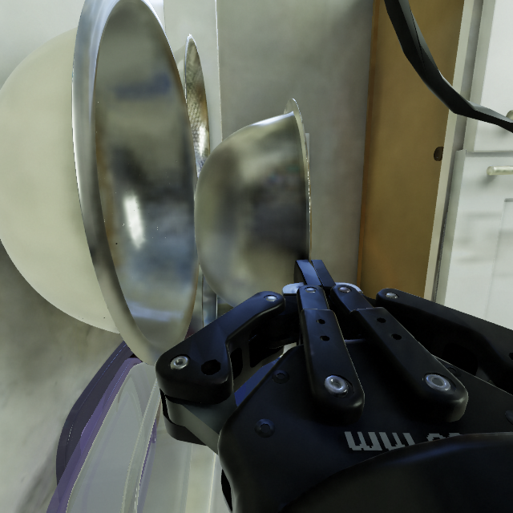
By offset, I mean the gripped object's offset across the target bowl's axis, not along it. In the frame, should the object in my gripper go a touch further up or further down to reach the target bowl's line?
up
